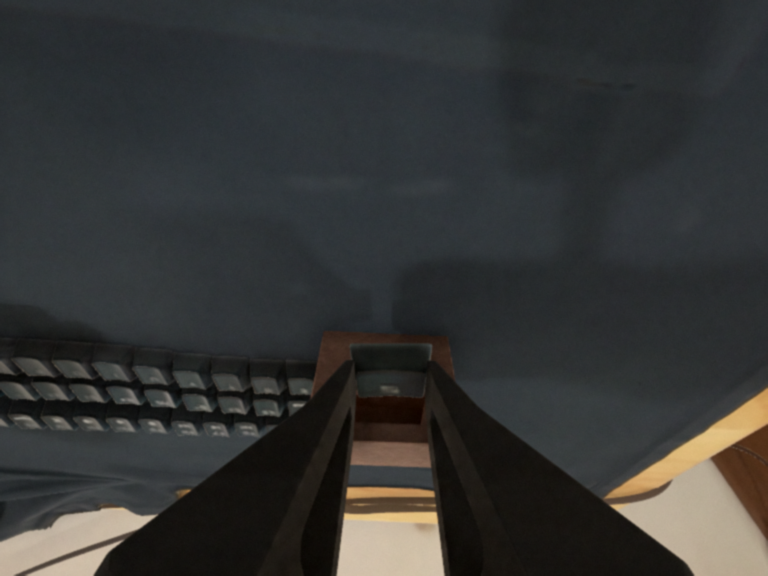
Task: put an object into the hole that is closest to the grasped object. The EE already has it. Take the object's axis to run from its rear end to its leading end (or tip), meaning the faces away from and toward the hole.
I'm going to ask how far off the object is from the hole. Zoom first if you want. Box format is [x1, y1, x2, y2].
[320, 280, 490, 450]
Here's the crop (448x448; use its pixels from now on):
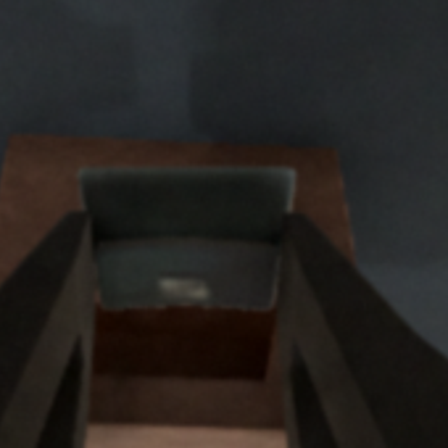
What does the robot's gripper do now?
Tilt the object's rear end 4° right and 3° toward the camera, pivoting on its leading end. Then guide it straight in.
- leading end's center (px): (186, 282)
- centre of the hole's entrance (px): (180, 336)
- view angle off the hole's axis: 30°
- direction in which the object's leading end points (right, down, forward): [0.01, 0.80, 0.60]
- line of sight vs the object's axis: 36°
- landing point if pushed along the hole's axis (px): (180, 333)
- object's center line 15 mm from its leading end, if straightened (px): (194, 214)
